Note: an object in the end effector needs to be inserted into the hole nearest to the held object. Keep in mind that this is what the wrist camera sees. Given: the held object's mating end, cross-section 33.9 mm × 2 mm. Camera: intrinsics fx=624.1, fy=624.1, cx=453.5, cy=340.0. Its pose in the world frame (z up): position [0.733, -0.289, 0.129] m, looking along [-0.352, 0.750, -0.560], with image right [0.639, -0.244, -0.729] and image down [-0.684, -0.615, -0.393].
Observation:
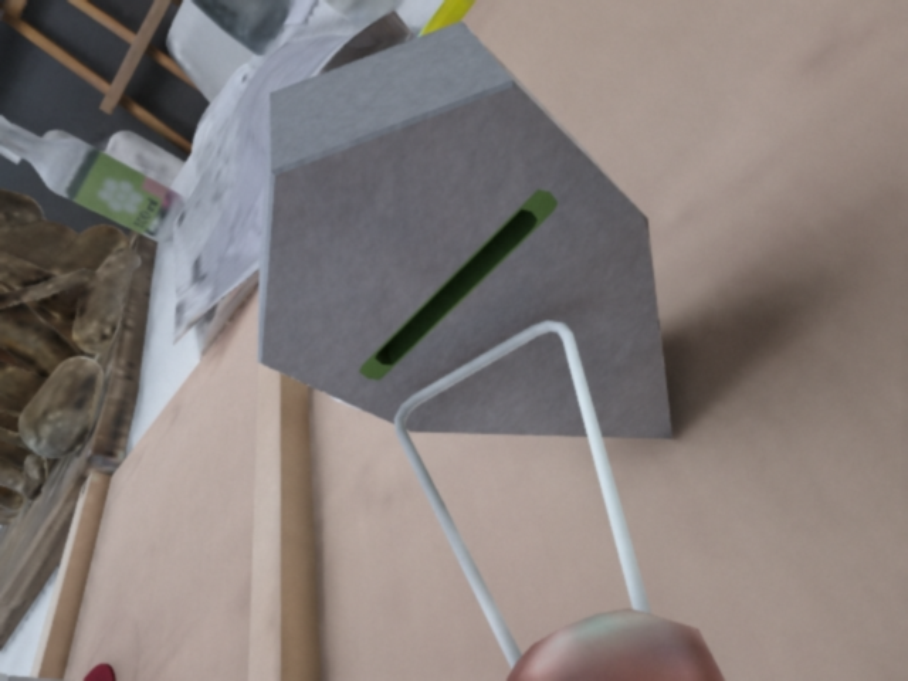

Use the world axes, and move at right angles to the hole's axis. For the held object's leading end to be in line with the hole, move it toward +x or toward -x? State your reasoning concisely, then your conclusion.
Move to the right ≈ 0.5 mm, along [0.84, -0.03, -0.54]
Move further from the camera ≈ -13.3 mm, along [-0.54, 0.02, -0.84]
x: 0.5 × 0.84 + -13.3 × -0.54 = 7.6 mm
So: +x
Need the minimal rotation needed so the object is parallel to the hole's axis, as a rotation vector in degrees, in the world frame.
[1, 0, 0]
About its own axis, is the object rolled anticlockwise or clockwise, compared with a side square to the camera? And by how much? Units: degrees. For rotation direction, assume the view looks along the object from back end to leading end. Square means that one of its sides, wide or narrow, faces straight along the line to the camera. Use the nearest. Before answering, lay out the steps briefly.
Across its leading end, its midline runs from [402, 401] to [549, 318]
Square to the camera, that would run from [393, 390] to [554, 331]
So it's rolled about 13° anticlockwise
So: Anticlockwise, 13°
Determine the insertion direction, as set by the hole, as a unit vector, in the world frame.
[0.04, 1.00, 0.00]
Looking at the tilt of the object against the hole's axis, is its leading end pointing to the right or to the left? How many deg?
0°
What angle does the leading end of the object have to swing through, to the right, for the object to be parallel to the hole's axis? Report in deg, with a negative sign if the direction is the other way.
0
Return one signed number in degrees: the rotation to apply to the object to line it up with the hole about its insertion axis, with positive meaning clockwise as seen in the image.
-17
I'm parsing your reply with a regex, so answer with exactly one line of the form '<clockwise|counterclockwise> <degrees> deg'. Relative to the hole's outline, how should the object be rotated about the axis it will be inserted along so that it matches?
counterclockwise 17 deg
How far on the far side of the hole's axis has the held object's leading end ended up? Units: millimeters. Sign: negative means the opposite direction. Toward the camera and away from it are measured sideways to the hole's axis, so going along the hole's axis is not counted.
13.3
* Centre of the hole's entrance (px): [452, 293]
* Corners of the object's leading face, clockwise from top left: [399, 398], [546, 314], [551, 321], [405, 404]
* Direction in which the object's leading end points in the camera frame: [-0.22, -0.63, 0.74]
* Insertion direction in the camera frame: [-0.22, -0.64, 0.74]
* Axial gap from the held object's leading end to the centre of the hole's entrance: 2.8 mm
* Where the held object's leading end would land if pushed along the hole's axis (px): [470, 350]
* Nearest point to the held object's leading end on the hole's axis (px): [456, 303]
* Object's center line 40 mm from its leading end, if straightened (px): [551, 574]
